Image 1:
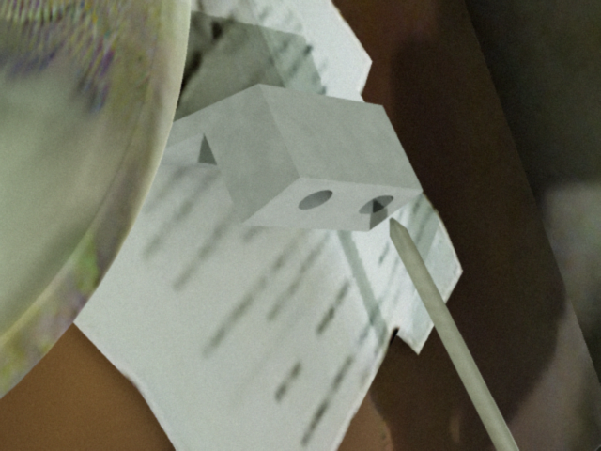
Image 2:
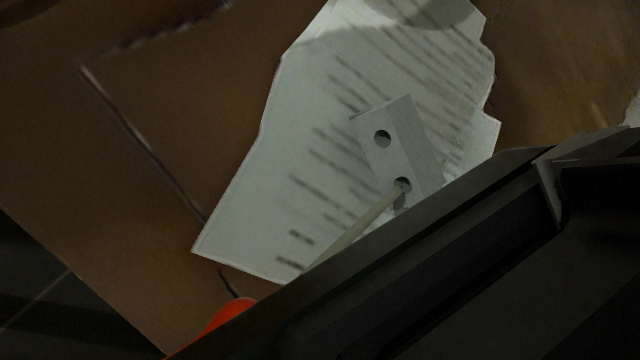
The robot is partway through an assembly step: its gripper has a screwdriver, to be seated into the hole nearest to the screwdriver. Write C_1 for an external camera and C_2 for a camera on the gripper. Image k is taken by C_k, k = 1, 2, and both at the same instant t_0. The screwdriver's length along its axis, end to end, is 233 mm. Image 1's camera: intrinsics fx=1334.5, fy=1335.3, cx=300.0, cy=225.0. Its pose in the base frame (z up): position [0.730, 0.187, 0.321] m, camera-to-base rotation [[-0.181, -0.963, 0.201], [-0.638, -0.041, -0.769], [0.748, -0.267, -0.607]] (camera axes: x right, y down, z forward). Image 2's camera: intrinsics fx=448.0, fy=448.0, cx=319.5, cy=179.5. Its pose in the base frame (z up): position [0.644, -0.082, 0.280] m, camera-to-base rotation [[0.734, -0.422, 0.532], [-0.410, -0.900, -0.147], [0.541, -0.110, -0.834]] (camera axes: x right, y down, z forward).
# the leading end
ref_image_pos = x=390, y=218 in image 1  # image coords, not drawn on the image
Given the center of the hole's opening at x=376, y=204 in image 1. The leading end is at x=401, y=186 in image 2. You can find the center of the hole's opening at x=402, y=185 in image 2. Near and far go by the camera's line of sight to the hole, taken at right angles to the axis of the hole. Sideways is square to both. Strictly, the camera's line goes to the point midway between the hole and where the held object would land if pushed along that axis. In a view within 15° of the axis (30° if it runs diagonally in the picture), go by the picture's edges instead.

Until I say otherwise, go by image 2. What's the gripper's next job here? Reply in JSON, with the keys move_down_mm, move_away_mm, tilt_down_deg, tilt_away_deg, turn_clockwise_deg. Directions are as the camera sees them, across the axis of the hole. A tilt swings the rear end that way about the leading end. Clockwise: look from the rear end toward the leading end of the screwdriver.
{"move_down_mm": 0.1, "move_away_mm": 4.3, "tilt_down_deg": -1, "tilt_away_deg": 1, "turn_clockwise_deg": 0}
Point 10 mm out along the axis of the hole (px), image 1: x=389, y=232
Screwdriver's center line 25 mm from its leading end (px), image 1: x=426, y=289
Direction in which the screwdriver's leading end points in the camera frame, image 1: [-0.40, -0.84, 0.37]
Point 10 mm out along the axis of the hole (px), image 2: x=395, y=192
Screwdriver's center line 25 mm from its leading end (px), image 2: x=382, y=205
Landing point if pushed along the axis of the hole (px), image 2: x=407, y=181
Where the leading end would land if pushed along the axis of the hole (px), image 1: x=381, y=197
